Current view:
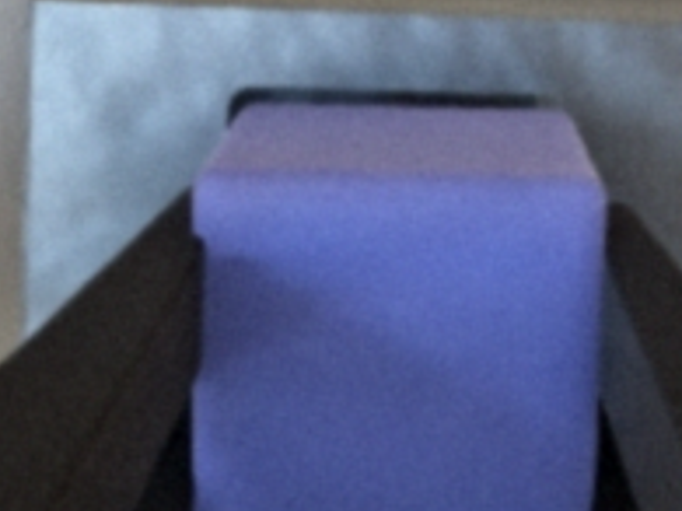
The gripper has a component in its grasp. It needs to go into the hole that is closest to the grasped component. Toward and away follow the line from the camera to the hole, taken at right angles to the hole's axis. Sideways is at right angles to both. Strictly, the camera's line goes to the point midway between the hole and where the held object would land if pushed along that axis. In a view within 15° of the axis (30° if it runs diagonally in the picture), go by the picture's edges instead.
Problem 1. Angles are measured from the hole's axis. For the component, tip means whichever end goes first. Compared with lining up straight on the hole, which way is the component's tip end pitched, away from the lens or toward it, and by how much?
Away from the lens, 5.4°

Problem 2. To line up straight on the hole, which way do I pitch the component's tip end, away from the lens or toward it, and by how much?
Toward the lens, 5.4°

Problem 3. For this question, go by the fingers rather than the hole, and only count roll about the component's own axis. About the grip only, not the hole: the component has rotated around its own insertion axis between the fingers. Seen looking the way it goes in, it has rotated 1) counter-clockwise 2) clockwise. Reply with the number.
1

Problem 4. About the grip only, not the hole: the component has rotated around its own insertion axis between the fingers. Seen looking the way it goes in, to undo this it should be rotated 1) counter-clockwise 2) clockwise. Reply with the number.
2

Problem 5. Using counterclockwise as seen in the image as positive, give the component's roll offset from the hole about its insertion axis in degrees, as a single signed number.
2.3

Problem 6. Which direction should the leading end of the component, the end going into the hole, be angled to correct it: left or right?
left
